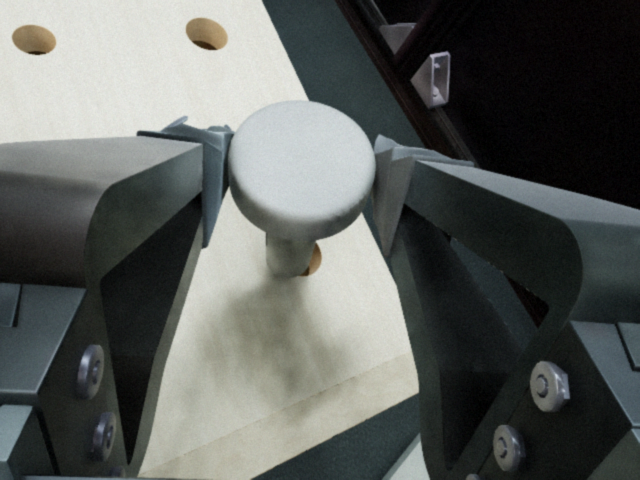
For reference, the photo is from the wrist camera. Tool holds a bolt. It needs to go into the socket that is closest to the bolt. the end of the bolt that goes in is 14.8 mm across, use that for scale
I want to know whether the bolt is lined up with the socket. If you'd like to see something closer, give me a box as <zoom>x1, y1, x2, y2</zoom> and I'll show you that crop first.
<zoom>200, 120, 430, 350</zoom>
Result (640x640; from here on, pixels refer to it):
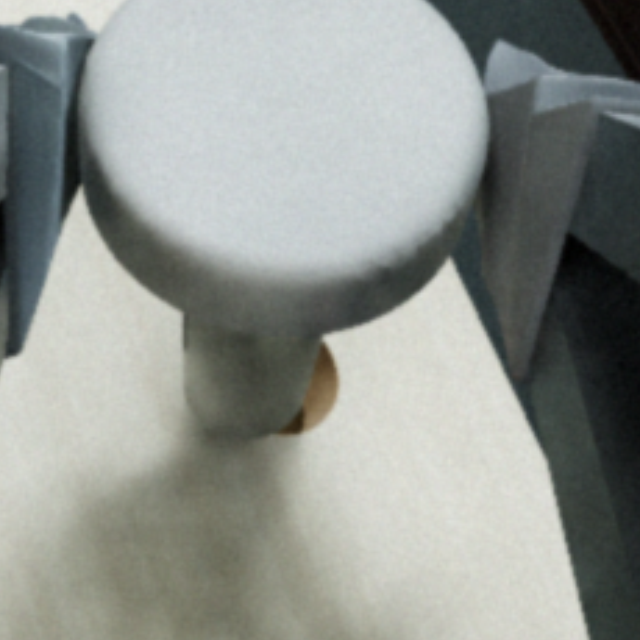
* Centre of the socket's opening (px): (278, 373)
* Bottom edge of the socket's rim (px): (276, 434)

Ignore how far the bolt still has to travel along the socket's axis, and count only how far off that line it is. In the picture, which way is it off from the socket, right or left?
left
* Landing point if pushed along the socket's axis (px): (238, 390)

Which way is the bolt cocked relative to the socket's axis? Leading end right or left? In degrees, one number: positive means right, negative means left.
+14.3

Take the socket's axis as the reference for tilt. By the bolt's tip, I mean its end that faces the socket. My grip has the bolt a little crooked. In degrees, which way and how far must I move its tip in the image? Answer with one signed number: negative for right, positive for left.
14.3°

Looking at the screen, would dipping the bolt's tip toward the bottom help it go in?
No

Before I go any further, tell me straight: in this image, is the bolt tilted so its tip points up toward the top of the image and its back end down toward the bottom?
No

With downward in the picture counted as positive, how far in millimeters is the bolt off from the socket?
+2.9 mm
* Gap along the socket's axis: 2.2 mm
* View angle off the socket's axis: 29.9°
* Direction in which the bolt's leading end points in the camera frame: [-0.12, 0.46, 0.88]
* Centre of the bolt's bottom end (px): (244, 383)
